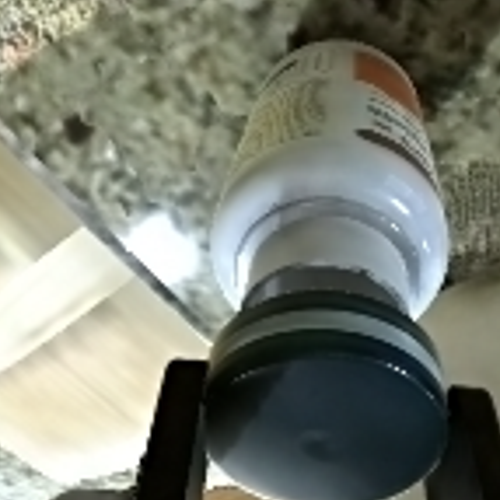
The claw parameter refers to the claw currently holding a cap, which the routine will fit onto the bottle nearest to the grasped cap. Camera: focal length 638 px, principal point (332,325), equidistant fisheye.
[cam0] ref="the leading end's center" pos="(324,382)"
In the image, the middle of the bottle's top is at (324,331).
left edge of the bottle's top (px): (236,326)
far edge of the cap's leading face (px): (320,455)
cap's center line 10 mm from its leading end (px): (322,427)
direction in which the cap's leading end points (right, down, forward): [0.03, -0.65, 0.76]
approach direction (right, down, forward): [0.03, -0.66, 0.75]
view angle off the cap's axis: 45.5°
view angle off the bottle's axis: 41.7°
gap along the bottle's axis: 11 mm
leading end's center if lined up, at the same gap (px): (321,375)
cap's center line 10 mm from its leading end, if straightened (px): (321,427)
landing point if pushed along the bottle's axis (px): (326,338)
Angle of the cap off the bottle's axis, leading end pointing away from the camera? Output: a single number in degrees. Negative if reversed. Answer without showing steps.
0.7
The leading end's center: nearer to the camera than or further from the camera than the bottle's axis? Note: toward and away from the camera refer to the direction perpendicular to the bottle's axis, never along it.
further
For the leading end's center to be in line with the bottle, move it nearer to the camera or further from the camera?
nearer
